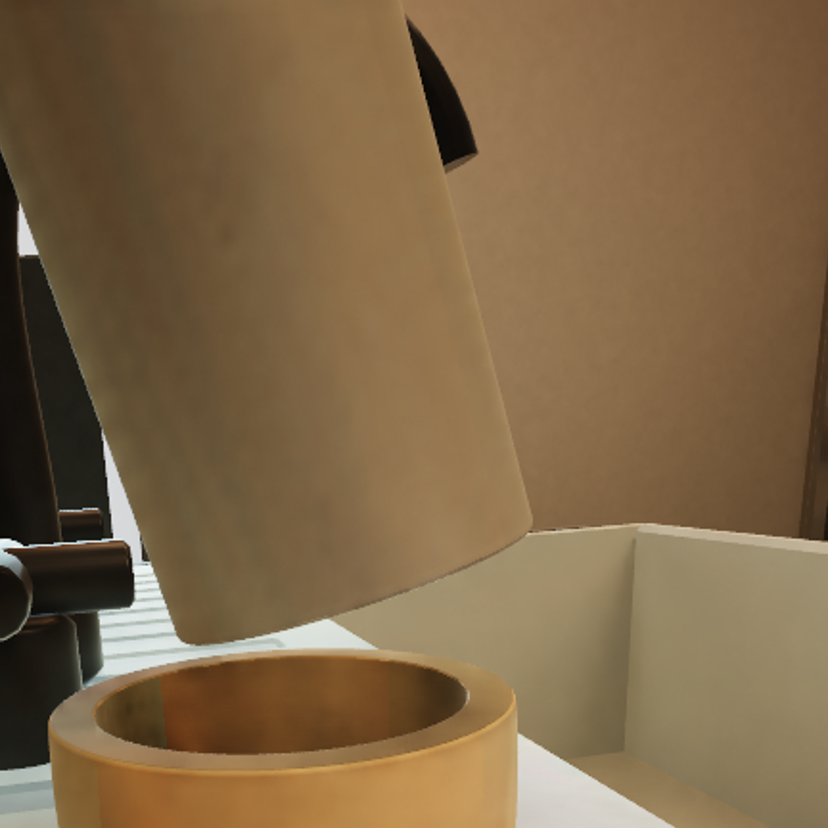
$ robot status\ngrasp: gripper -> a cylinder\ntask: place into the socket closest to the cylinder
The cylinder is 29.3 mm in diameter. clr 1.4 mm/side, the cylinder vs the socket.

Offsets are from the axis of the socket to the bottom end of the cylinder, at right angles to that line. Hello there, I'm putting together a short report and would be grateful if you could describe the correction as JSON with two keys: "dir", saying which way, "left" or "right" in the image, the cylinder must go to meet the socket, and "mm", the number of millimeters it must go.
{"dir": "left", "mm": 6}

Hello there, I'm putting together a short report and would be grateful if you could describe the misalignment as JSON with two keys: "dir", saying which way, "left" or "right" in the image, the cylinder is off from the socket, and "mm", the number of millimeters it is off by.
{"dir": "right", "mm": 6}

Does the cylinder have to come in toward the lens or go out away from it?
out

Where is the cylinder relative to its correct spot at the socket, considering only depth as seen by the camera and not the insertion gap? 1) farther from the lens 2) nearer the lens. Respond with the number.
2

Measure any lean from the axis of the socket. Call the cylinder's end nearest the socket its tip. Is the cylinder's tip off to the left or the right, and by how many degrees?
The right, 15°

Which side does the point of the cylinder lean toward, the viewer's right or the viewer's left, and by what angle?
The viewer's right, 15°
